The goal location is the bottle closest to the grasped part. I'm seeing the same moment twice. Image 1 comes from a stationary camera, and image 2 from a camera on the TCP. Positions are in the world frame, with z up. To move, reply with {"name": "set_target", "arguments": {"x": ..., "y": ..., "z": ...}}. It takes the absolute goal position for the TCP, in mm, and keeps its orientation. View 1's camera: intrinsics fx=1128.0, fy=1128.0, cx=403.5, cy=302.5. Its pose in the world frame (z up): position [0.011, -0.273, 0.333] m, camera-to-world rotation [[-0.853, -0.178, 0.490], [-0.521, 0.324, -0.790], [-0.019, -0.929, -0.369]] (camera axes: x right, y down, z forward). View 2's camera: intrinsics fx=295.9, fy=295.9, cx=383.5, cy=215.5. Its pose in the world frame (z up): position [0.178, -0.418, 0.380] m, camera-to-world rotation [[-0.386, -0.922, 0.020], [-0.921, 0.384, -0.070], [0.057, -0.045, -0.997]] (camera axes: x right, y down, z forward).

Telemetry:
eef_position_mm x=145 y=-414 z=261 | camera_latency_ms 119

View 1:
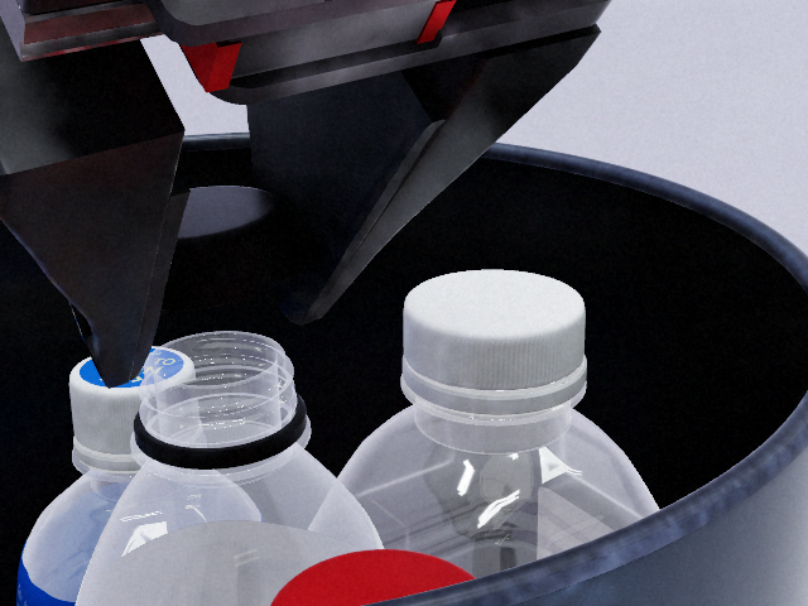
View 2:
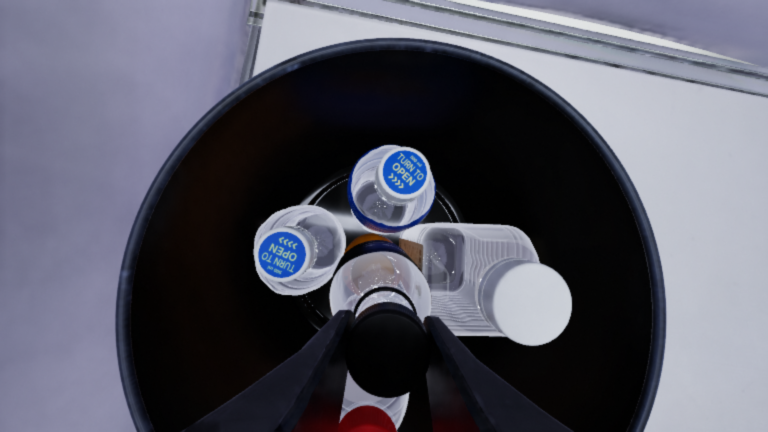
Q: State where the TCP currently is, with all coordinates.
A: x=145 y=-414 z=261
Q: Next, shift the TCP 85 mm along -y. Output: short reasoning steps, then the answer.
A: Now at x=145 y=-414 z=261
Move by x=0 y=-85 z=0
x: 145 + 0 = 145
y: -414 - 85 = -499
z: 261 + 0 = 261
Answer: {"name": "set_target", "arguments": {"x": 145, "y": -499, "z": 261}}
